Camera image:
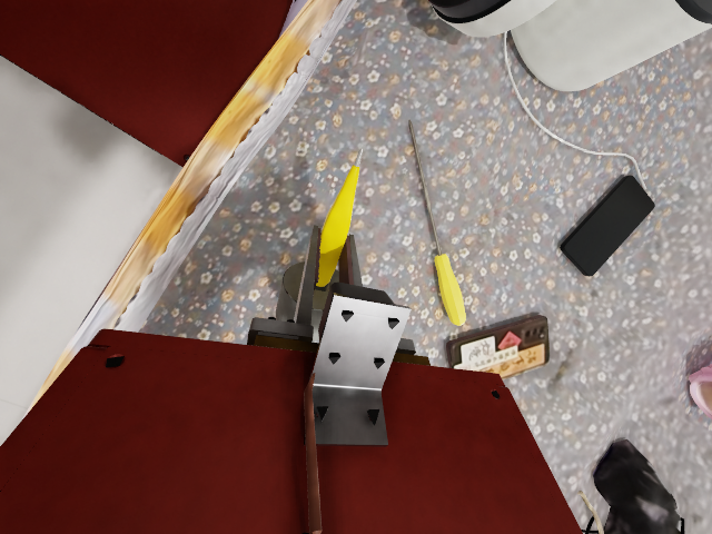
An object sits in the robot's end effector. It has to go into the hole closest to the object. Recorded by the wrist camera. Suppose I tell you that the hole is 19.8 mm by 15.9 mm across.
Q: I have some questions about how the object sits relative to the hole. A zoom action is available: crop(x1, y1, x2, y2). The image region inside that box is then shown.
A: crop(280, 200, 400, 320)
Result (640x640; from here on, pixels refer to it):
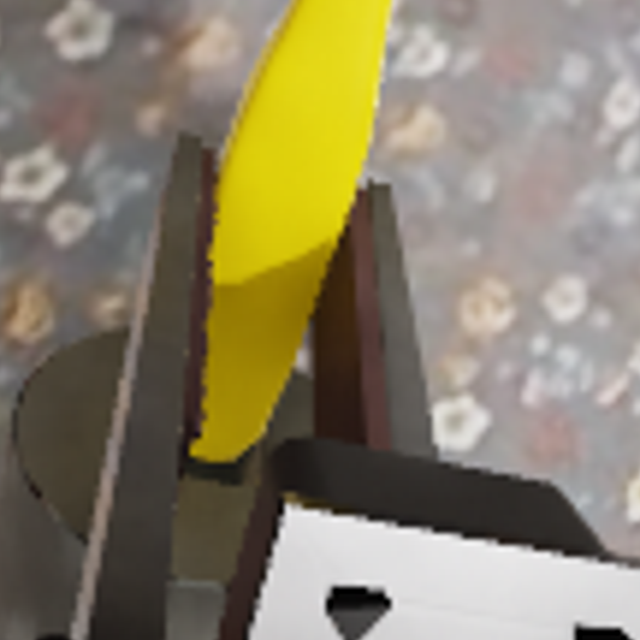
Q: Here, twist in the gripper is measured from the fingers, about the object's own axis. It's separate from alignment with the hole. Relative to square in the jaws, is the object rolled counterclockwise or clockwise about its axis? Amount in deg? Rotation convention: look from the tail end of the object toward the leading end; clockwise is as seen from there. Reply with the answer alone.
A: Clockwise, 3.9°
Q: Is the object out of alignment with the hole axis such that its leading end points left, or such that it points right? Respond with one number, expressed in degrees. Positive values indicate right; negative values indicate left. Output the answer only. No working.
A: 0.3
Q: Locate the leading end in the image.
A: [201, 436]
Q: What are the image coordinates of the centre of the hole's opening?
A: [200, 443]
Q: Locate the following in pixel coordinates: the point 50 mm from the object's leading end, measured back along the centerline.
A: [286, 179]
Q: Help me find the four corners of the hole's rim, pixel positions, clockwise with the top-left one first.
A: [144, 397], [262, 423], [258, 490], [134, 464]
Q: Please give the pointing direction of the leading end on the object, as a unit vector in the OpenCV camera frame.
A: [-0.32, 0.75, 0.58]
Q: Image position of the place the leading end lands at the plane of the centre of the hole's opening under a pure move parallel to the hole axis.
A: [199, 442]
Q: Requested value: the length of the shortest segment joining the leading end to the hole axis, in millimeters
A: 0.3 mm
